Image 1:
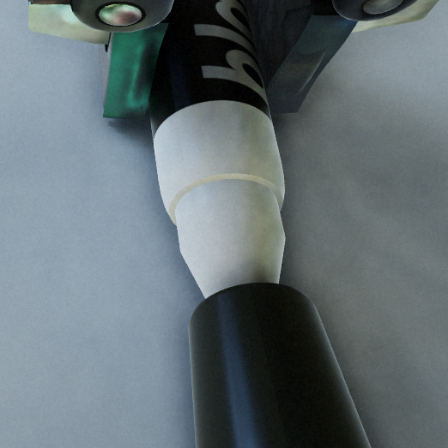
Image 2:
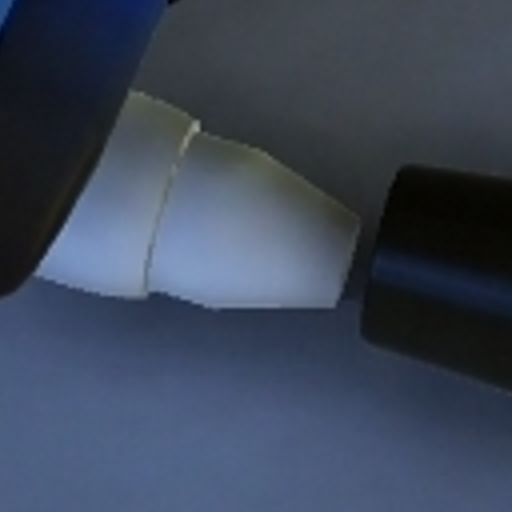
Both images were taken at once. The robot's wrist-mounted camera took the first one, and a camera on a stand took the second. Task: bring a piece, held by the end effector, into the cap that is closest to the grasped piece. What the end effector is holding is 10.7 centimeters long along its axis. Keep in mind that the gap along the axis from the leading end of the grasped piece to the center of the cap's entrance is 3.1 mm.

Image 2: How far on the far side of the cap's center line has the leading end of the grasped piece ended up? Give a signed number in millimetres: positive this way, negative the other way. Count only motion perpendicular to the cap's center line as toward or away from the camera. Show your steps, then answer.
Image 2: leading end at (347, 262), cap at (383, 252)
Image 1: leading end at (244, 309), cap at (251, 319)
Let g be the gap along the axis, d the offset away from image 2's camera, and s the offset downward in image 2
s ≈ 1.5 mm
In image 2 it looks 2.8 mm out along the axis: 0.99 g - 0.11 d = 2.8
In image 1 it looks 1.4 mm out along the axis: 0.85 g - 0.49 d - 0.2 s = 1.4
Solving: g = 3.0 mm, d = 1.8 mm
=> +1.8
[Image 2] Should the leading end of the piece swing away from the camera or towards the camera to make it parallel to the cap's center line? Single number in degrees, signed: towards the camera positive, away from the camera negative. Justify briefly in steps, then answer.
Leading end at (347, 262)
20 mm back along its center line: (129, 196)
If it were straight, that would be at (127, 210)
The difference has a component of 2.5 px towards the camera
At about 2.22 px/mm, that's 2.5 / 2.22 = 1.1 mm
Its back end leans asin(1.1 / 20) = 3° that way, so its leading end points away from the camera
=> +3
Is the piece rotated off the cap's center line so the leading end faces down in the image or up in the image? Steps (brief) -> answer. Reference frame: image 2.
Leading end at (347, 262)
20 mm back along its center line: (129, 196)
If it were straight, that would be at (127, 210)
The difference has a component of 13.6 px up in the image
At about 11.4 px/mm, that's 13.6 / 11.4 = 1.2 mm
Its back end leans asin(1.2 / 20) = 3° that way, so its leading end points down in the image
=> Down
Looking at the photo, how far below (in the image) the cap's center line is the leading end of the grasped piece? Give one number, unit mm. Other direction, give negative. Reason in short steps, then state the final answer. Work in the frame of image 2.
Leading end at (347, 262), cap at (383, 252)
Gap along the axis ≈ 3.1 mm
Pushed straight in, it lands at (382, 270)
Its miss has a component of 17.4 px down in the image
Scale that way ≈ 11.6 px/mm
Offset = 17.4 / 11.6 = 1.5 mm
=> +1.5
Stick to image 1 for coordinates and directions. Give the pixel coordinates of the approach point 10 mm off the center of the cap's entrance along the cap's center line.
(237, 254)
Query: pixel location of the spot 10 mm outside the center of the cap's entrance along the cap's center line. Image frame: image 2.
(271, 226)
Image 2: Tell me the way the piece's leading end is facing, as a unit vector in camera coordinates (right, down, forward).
[0.95, 0.28, -0.14]
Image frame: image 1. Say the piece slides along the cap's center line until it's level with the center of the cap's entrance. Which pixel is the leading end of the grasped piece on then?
(248, 329)
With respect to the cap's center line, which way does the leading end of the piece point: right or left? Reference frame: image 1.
Left
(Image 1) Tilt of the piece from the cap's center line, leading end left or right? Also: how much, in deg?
2° left
